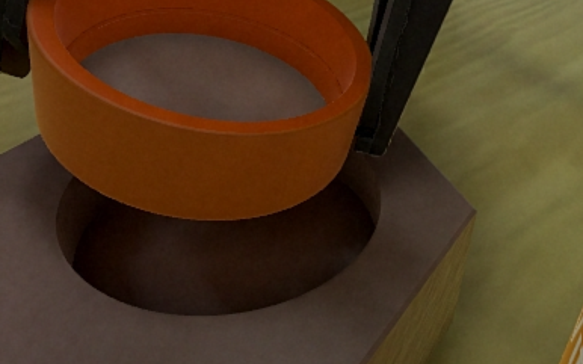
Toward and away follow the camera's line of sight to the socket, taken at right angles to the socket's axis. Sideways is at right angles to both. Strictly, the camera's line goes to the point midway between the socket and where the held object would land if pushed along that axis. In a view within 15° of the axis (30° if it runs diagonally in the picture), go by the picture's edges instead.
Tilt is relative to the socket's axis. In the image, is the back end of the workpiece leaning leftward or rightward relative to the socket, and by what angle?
Rightward, 11°

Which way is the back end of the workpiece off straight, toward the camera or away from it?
Toward the camera, by 5°.

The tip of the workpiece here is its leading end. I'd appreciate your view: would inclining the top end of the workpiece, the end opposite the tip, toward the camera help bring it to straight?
No

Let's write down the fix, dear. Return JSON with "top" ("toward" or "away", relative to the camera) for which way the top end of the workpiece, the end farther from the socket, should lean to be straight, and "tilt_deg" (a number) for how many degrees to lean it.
{"top": "away", "tilt_deg": 5}

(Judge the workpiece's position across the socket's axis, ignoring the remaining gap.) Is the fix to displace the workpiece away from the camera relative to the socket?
No

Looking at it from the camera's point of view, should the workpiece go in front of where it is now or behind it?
front

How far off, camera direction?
13 mm too far from the camera.

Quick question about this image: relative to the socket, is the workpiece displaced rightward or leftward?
It's displaced leftward.

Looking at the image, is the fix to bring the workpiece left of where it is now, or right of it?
The fix is to bring it right.
